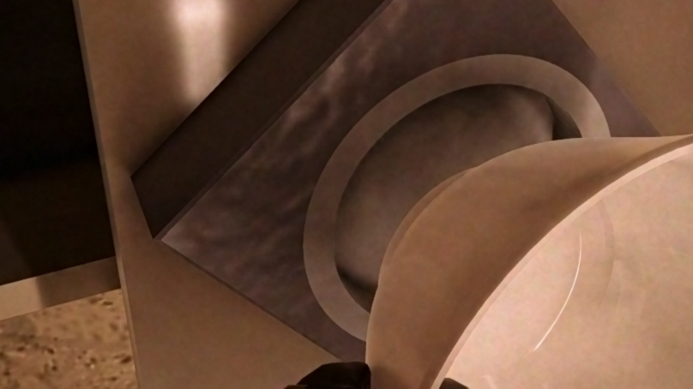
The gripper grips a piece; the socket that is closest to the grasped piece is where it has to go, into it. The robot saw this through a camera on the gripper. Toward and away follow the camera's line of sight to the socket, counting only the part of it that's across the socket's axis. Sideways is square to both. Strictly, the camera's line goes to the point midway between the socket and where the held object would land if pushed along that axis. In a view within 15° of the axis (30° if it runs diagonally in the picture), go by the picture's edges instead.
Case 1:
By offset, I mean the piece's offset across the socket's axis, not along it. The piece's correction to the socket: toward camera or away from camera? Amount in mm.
Away from camera, 16.0 mm.
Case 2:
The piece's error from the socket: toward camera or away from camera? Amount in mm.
Toward camera, 16.0 mm.
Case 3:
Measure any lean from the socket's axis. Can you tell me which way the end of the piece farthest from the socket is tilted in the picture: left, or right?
Right
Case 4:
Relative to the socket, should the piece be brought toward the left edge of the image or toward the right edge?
It should be brought toward the right edge.
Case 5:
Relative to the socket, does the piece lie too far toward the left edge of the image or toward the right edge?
It lies too far toward the left edge.
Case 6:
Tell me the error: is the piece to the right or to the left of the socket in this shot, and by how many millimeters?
To the left, 7.6 millimeters
